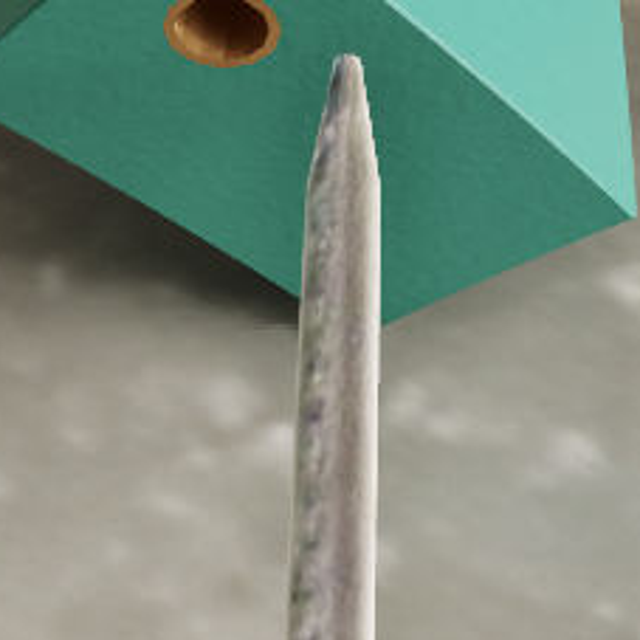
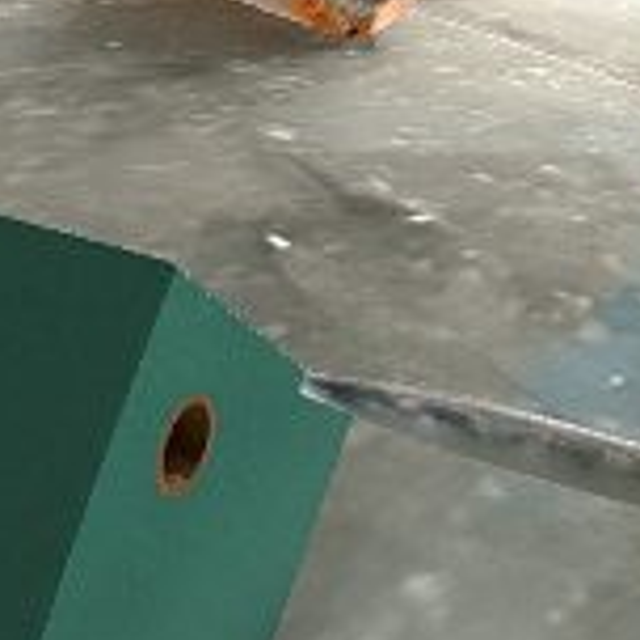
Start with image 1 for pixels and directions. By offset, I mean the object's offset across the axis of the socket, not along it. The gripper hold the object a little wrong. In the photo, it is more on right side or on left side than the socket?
Right side
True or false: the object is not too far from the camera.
True
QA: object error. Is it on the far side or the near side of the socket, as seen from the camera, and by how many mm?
Near side, 3 mm
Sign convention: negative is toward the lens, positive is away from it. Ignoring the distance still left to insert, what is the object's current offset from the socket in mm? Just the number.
-3
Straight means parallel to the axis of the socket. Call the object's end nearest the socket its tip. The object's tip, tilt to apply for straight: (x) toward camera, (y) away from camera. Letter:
x
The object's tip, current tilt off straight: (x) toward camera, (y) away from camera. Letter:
y
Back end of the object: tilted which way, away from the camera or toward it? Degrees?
Toward the camera, 2°
